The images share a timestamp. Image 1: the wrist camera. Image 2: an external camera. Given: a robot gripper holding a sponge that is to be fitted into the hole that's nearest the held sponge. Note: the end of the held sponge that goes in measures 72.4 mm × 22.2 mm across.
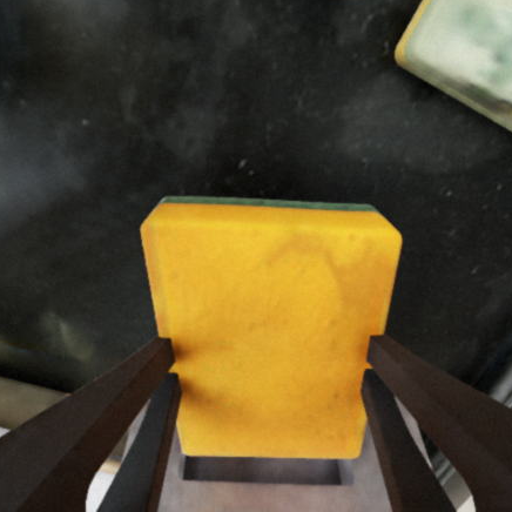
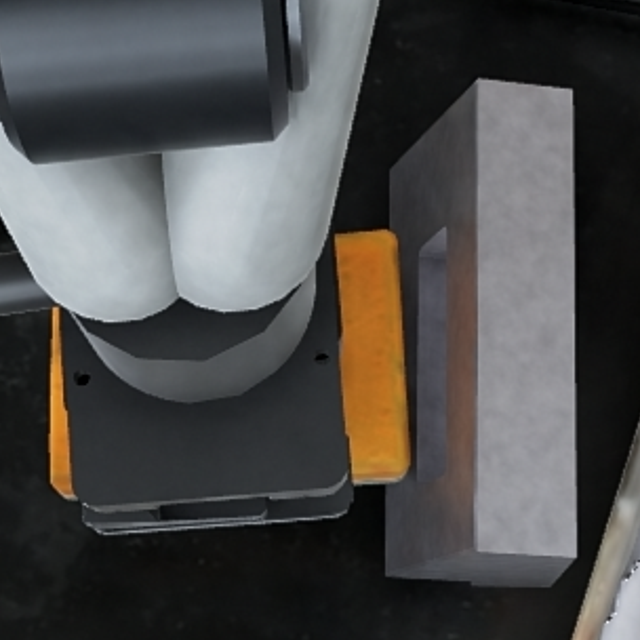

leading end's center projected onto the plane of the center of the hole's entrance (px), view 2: [426, 358]
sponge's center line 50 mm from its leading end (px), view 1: [271, 347]
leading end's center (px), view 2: [402, 356]
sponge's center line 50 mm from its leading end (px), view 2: [233, 366]
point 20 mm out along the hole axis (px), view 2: [366, 352]
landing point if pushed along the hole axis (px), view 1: [267, 437]
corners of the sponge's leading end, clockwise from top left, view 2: [397, 230], [413, 468], [408, 478], [392, 251]
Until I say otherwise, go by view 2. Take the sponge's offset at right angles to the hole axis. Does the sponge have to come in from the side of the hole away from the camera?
Yes
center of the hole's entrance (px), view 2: [431, 357]
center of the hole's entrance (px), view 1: [265, 448]
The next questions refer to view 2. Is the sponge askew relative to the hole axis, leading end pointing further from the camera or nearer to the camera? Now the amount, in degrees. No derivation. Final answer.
nearer, 14°
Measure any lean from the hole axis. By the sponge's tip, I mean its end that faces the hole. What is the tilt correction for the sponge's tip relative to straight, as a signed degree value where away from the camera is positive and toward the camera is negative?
+14°
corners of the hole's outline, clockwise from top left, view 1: [186, 414], [343, 421], [355, 486], [175, 480]
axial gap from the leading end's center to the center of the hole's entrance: 7.5 mm
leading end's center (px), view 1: [269, 432]
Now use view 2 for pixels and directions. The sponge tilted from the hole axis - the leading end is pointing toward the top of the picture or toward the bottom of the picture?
up
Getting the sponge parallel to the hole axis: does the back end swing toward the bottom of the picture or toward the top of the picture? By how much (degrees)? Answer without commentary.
up, 8°
